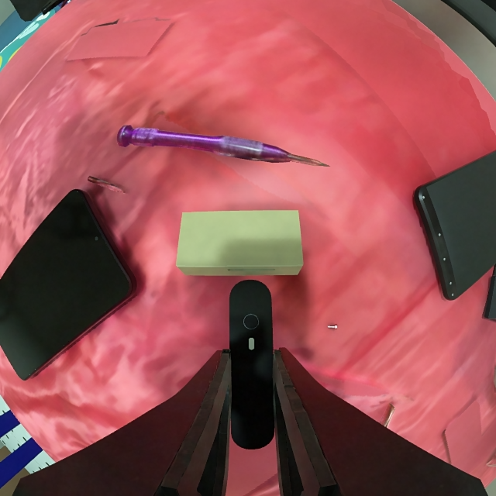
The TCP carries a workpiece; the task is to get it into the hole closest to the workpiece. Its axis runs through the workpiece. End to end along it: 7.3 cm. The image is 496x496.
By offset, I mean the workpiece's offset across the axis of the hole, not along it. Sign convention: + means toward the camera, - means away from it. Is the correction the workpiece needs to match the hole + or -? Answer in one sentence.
The correction is +.
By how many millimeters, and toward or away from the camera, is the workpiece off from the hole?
6.8 mm away from the camera.
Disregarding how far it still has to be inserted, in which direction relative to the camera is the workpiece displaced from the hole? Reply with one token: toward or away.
away
